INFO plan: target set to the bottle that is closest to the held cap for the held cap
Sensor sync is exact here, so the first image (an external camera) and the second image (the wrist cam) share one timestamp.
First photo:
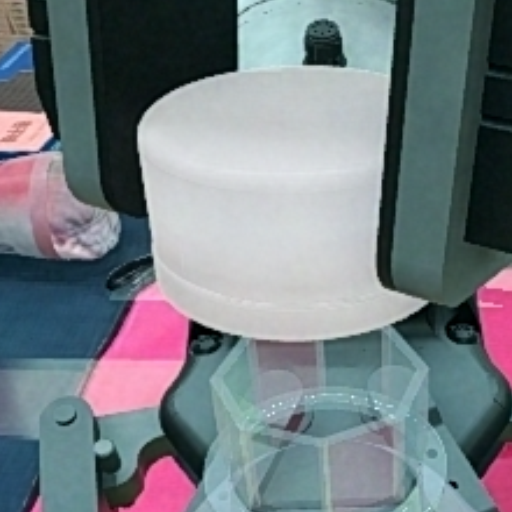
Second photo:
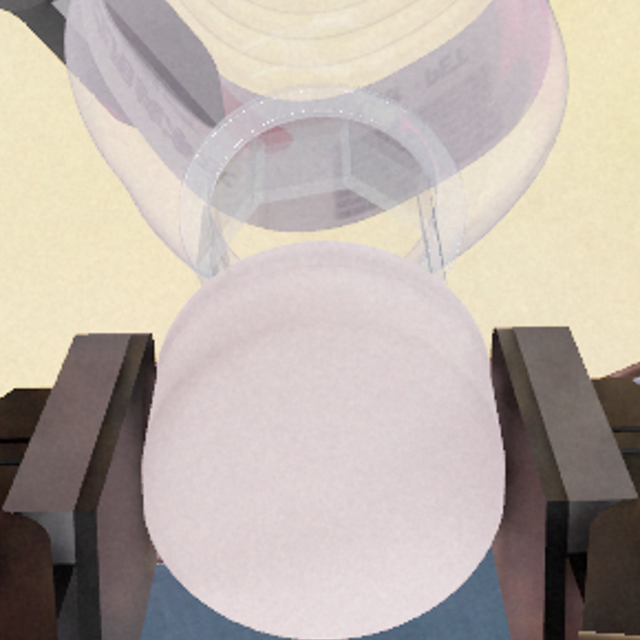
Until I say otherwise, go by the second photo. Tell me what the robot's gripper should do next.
Swing the held cap's back end 3° further from the camera, pivoting on its leading end. Shift the held cap 1.5 mm nearer to the camera. Then guide it straight on.
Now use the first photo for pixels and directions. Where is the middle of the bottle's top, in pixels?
[320, 372]
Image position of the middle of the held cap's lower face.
[303, 262]
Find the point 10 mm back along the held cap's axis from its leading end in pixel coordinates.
[299, 177]
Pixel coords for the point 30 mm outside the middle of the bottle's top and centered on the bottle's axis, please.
[304, 140]
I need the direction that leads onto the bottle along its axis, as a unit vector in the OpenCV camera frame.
[0.02, 0.78, 0.63]
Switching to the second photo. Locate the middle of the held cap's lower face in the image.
[324, 391]
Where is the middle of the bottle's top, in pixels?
[324, 288]
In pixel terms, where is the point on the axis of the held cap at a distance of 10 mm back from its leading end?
[324, 450]
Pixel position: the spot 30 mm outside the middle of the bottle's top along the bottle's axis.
[326, 466]
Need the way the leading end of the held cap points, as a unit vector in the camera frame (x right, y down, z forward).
[-0.04, -0.36, 0.93]
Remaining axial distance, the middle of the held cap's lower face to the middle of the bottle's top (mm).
16.3 mm
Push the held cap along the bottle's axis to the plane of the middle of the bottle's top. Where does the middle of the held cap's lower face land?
[323, 301]
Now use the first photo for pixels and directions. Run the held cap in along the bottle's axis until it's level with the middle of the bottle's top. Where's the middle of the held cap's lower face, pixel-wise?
[312, 379]
